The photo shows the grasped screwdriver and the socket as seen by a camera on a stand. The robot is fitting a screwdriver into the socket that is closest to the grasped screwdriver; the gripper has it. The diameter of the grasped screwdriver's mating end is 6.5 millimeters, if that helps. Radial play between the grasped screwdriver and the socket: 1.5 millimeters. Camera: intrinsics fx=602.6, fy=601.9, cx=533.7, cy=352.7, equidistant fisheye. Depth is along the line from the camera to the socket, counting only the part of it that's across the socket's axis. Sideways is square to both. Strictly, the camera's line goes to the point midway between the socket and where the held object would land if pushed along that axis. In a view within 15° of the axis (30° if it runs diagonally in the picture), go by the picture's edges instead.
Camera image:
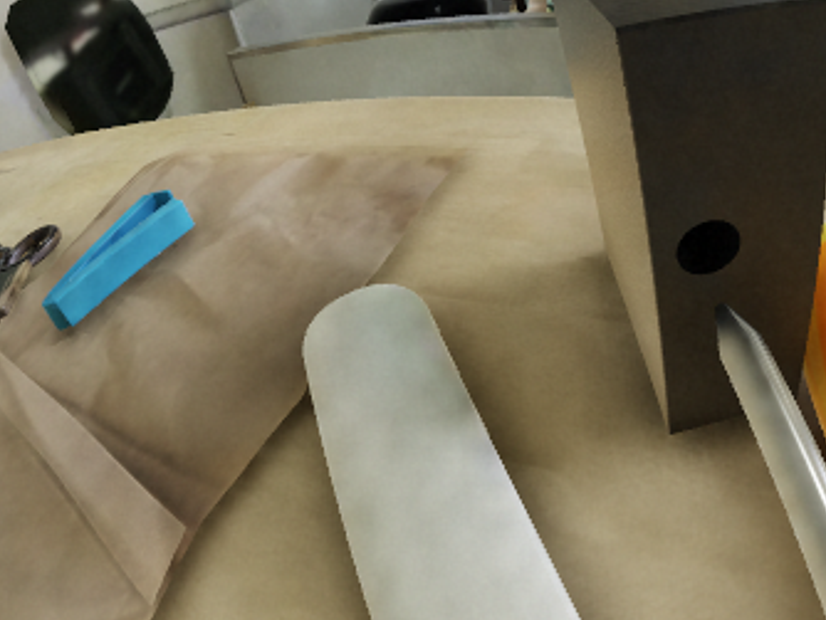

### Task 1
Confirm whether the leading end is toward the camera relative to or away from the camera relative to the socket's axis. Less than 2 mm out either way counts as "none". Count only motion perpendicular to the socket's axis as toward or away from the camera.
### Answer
away
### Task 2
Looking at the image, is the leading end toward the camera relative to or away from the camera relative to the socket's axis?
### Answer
away
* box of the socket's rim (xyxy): [676, 220, 740, 274]
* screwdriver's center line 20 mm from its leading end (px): (775, 417)
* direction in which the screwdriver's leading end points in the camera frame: [-0.15, -0.72, 0.67]
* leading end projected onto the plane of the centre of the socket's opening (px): (715, 296)
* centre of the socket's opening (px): (708, 248)
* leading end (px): (721, 307)
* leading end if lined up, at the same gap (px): (715, 259)
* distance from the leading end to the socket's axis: 9.5 mm
